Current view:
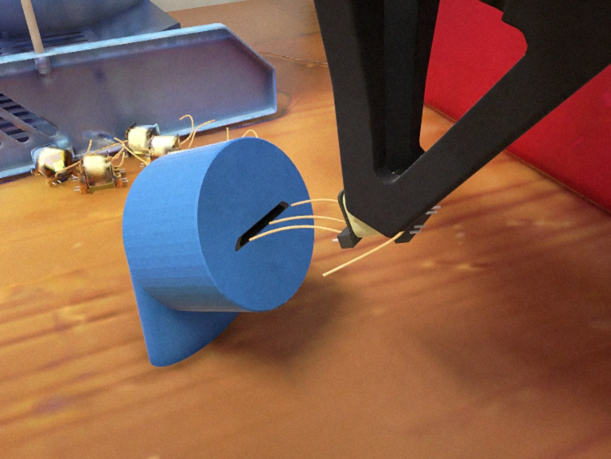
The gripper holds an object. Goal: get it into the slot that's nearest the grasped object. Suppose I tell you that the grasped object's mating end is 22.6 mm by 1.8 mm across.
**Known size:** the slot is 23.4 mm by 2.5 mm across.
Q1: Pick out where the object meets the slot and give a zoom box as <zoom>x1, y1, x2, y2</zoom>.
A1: <zoom>190, 140, 350, 300</zoom>
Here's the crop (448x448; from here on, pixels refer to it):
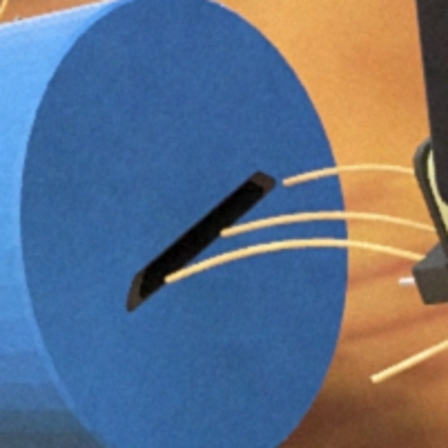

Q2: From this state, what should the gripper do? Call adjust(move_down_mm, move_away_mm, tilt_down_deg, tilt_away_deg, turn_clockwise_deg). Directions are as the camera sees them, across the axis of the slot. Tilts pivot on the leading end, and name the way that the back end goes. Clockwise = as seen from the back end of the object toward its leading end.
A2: adjust(0.3, -0.1, 1, 0, -2)

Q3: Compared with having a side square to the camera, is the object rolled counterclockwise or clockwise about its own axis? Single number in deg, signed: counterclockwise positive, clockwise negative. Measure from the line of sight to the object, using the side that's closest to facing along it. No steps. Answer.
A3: 22

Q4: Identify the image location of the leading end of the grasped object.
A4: (228, 228)

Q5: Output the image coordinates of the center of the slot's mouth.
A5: (202, 234)

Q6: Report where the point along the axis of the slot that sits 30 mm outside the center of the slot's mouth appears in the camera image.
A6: (437, 209)

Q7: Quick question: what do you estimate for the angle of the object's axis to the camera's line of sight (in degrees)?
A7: 49°

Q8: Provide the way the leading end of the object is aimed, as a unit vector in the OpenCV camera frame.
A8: [-0.78, 0.10, 0.62]

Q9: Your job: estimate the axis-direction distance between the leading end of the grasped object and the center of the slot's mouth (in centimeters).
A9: 0.4 cm

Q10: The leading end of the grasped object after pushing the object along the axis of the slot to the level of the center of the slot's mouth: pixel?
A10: (202, 231)
